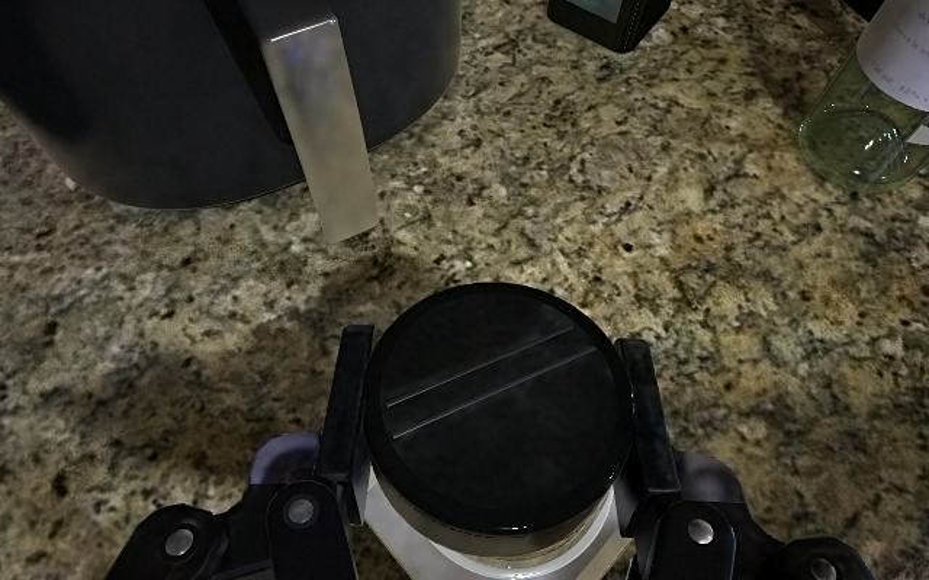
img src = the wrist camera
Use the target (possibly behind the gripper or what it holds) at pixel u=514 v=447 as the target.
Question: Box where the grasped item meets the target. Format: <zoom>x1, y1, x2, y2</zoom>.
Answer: <zoom>200, 130, 650, 580</zoom>
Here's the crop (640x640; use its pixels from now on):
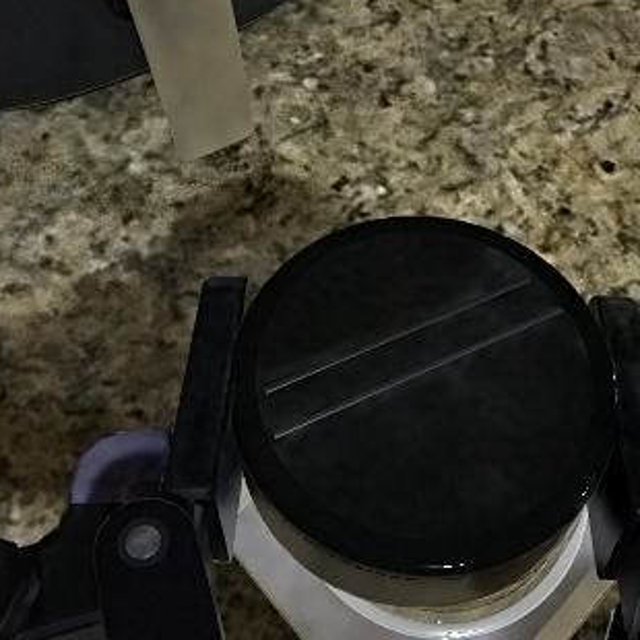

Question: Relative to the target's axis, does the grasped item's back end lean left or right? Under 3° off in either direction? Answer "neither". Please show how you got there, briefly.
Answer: Leading end at (414, 424)
10 mm back along its center line: (419, 397)
If it were straight, that would be at (418, 405)
The difference has a component of 1.2 px right
At about 6.78 px/mm, that's 1.2 / 6.78 = 0.2 mm
Its back end leans asin(0.2 / 10) = 1° that way, so its leading end points left
Answer: neither

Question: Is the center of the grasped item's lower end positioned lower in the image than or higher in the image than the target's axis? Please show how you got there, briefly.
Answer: Leading end at (414, 424), target at (446, 451)
Gap along the axis ≈ 12.4 mm
Pushed straight on, it lands at (410, 444)
Its miss has a component of 7.0 px up in the image
Scale that way ≈ 5.91 px/mm
Offset = 7.0 / 5.91 = 1.2 mm
Answer: Higher

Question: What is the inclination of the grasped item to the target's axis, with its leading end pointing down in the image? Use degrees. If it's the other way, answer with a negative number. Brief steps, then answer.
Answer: Leading end at (414, 424)
10 mm back along its center line: (419, 397)
If it were straight, that would be at (418, 405)
The difference has a component of 8.5 px up in the image
At about 6.61 px/mm, that's 8.5 / 6.61 = 1.3 mm
Its back end leans asin(1.3 / 10) = 7° that way, so its leading end points down in the image
Answer: +7

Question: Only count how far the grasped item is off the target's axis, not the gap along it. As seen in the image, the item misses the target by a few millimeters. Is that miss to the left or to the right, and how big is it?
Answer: To the left, 6.0 mm

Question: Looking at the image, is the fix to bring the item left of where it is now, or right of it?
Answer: The fix is to bring it right.
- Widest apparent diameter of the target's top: 296 px
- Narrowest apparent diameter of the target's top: 282 px
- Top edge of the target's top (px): (441, 317)
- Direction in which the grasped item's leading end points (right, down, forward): [-0.03, 0.58, 0.81]
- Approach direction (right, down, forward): [-0.02, 0.47, 0.88]
